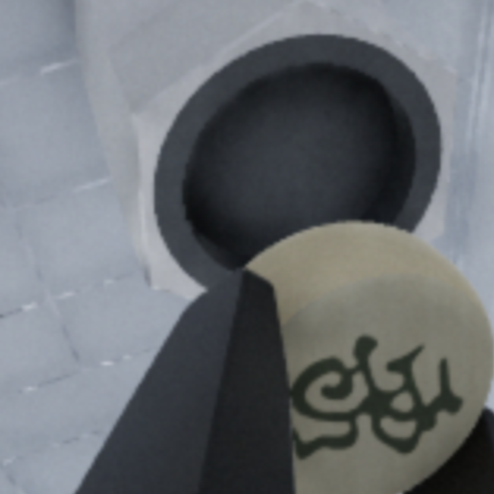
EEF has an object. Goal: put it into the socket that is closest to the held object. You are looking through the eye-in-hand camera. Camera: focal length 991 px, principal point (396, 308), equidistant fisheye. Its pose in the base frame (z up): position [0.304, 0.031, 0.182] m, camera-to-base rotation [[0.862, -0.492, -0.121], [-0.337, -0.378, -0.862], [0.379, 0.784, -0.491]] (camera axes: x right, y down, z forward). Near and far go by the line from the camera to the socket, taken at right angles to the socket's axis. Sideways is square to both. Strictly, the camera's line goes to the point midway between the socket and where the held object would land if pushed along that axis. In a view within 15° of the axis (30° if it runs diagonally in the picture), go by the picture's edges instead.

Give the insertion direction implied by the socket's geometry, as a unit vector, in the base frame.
[-0.16, -0.30, -0.94]
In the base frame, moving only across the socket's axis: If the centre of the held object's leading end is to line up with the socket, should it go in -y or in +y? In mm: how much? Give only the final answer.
-y, 2.0 mm
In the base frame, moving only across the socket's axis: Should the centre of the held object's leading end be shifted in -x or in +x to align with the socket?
+x
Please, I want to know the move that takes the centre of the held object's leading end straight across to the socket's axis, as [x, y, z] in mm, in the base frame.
[9.6, -2.0, -1.0]
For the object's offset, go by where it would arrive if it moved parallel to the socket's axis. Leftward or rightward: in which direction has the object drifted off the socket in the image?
Leftward
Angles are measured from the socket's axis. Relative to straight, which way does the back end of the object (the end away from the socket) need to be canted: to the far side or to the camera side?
Far side
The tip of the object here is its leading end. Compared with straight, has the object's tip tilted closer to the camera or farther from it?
Farther from the camera.
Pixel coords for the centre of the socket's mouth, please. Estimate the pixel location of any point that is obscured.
(303, 178)
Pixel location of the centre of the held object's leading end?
(326, 344)
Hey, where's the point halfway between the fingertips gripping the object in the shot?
(339, 357)
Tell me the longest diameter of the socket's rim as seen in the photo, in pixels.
245 px
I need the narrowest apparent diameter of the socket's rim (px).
204 px
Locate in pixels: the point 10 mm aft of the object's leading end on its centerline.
(358, 387)
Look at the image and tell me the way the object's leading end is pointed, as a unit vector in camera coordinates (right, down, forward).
[-0.43, -0.49, 0.76]
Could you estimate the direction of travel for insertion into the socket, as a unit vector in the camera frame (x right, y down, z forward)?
[-0.39, -0.55, 0.74]
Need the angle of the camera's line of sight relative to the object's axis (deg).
39.6 degrees
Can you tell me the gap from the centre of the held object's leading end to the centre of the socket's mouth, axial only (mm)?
36.1 mm
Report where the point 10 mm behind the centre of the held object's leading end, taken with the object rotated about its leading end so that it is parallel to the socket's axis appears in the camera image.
(355, 392)
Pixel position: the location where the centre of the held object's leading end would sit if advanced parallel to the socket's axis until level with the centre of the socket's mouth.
(247, 208)
